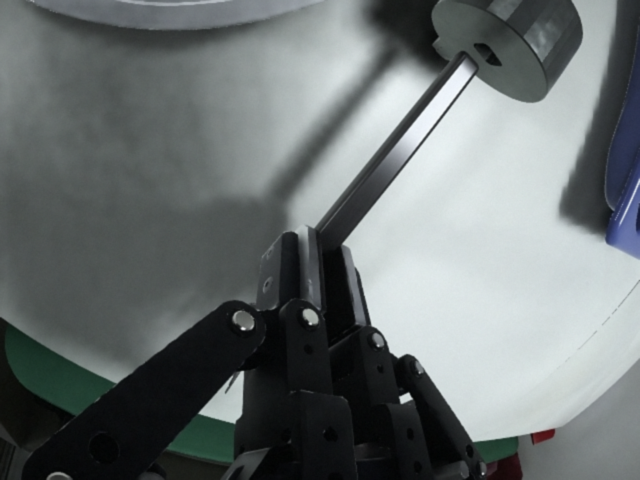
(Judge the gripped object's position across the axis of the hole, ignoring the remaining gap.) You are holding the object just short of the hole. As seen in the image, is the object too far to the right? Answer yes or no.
No
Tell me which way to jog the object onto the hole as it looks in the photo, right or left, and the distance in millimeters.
Right, 3.9 millimeters
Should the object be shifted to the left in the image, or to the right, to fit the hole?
It should be shifted to the right.
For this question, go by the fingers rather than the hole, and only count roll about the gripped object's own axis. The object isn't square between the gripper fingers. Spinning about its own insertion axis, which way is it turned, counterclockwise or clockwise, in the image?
counterclockwise
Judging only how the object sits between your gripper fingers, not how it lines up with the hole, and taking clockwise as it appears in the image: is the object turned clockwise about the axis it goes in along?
No
